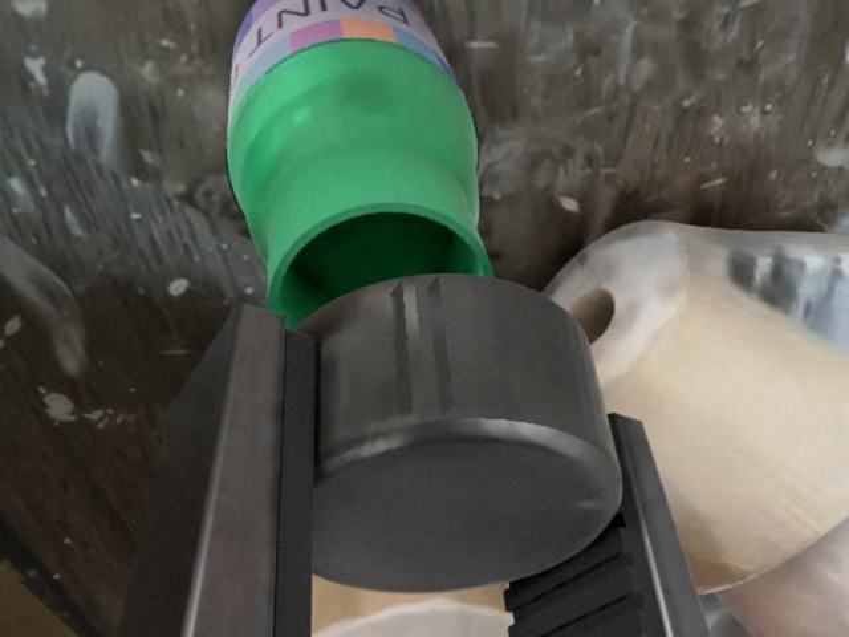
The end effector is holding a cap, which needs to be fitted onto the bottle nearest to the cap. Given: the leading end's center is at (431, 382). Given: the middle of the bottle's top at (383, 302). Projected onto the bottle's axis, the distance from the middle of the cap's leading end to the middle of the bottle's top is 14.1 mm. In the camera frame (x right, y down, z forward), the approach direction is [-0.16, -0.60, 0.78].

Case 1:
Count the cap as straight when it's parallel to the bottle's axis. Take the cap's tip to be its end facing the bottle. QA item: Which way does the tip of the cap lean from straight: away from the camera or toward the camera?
The tip leans 11° toward the camera.

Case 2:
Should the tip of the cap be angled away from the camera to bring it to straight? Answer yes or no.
yes

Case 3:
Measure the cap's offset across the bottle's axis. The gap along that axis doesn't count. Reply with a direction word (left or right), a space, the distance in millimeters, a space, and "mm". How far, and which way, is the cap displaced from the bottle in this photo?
right 3.4 mm

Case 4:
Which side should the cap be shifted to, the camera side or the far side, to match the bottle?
The camera side, 1.8 mm.

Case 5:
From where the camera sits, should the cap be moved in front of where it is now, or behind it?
in front

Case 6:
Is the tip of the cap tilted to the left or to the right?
The tip is tilted to the right.

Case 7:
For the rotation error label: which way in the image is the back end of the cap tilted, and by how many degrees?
Left, 6°
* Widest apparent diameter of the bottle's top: 230 px
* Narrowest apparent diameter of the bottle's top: 183 px
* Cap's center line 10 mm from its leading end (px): (439, 460)
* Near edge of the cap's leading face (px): (405, 274)
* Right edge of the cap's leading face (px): (591, 360)
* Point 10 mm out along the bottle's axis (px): (394, 354)
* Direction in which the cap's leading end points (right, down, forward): [-0.08, -0.76, 0.65]
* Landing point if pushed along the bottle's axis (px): (413, 307)
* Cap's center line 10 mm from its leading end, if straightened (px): (447, 447)
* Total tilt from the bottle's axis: 13°
